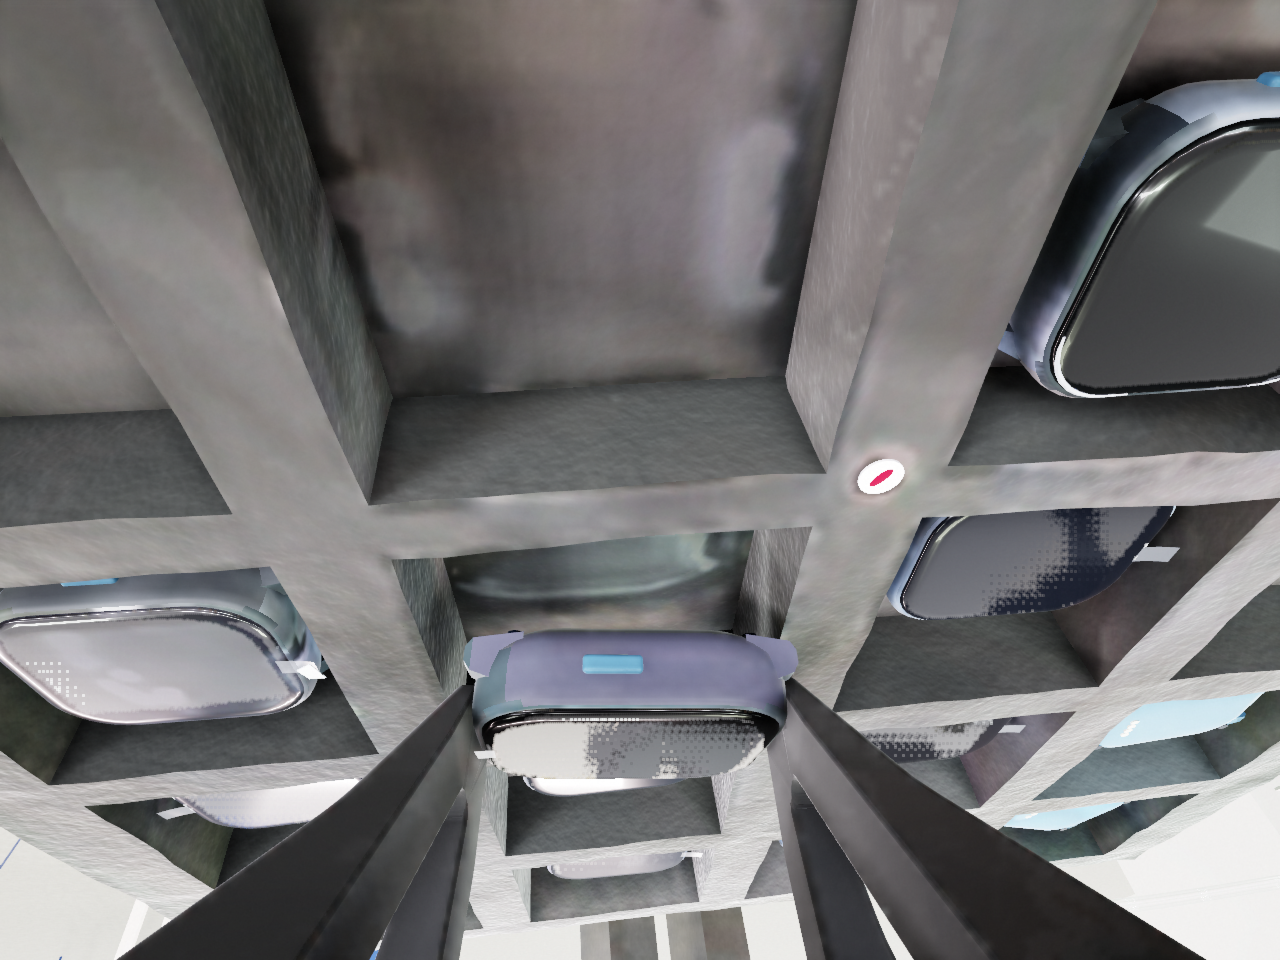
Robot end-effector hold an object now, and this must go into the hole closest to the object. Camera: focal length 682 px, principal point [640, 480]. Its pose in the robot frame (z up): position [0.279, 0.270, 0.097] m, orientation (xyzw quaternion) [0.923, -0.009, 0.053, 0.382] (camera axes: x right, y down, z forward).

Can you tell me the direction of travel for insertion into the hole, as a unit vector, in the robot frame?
[0.00, 0.00, -1.00]
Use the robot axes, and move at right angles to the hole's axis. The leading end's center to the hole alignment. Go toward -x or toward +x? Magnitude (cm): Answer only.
-x, 0.27 cm
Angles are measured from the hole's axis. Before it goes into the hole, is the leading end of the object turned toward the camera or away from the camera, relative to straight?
toward
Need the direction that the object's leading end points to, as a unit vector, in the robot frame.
[0.07, 0.15, -0.99]
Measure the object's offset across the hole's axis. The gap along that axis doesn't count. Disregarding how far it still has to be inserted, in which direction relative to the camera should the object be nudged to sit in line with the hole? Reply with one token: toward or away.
away
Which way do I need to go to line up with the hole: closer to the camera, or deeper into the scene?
Deeper into the scene.
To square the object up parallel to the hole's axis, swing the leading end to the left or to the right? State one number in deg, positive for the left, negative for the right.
5
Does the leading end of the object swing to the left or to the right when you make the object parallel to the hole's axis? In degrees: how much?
left, 5°
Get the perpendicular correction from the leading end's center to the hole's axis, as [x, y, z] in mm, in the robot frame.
[-2.7, -1.5, 0.0]
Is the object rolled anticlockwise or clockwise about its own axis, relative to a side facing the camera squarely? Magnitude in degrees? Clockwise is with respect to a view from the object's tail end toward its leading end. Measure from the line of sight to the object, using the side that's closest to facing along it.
clockwise, 5°
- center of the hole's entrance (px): [609, 653]
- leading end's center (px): [626, 661]
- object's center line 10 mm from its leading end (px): [628, 724]
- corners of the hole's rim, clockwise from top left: [386, 551], [815, 524], [754, 719], [459, 746]
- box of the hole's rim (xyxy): [386, 524, 815, 746]
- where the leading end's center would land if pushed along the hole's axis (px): [625, 647]
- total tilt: 10°
